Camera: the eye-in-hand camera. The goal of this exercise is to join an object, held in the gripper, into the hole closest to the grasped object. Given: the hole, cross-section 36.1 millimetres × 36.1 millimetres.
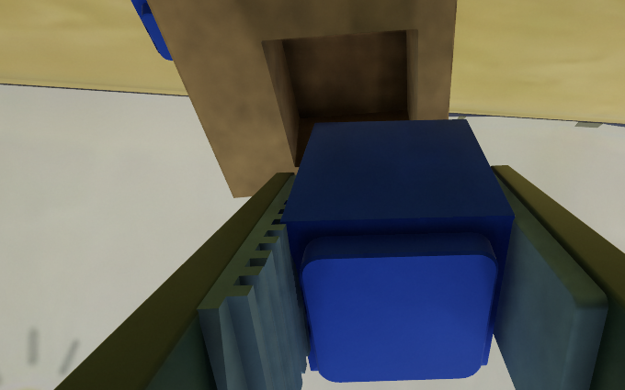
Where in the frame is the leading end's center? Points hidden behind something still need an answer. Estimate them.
(392, 188)
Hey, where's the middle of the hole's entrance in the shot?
(349, 106)
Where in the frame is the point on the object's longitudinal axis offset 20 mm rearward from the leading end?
(394, 237)
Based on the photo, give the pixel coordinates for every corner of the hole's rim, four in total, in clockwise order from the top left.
(260, 40), (418, 28), (417, 157), (294, 167)
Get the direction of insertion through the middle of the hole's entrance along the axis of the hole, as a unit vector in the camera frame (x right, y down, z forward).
[-0.09, -0.76, 0.65]
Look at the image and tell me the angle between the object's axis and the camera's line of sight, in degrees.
28
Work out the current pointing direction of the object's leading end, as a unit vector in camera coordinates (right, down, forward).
[-0.03, -0.59, 0.80]
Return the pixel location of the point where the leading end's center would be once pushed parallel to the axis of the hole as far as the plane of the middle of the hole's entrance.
(383, 124)
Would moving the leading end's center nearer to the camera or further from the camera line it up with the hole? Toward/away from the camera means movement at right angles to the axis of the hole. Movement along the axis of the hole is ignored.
Nearer
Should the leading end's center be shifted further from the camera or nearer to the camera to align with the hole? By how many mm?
6.0 mm nearer
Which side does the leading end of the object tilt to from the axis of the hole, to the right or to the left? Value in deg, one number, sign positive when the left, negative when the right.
-3
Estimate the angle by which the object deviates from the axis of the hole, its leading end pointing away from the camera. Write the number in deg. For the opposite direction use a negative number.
+13
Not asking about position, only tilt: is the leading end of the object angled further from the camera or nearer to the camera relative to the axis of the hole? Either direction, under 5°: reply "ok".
Further
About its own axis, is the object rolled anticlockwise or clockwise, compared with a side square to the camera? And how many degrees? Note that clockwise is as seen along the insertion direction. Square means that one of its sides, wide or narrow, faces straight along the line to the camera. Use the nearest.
2° clockwise
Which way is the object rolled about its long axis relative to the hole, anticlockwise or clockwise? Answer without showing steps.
Clockwise
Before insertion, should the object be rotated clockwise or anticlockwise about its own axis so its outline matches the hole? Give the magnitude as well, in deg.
2° anticlockwise
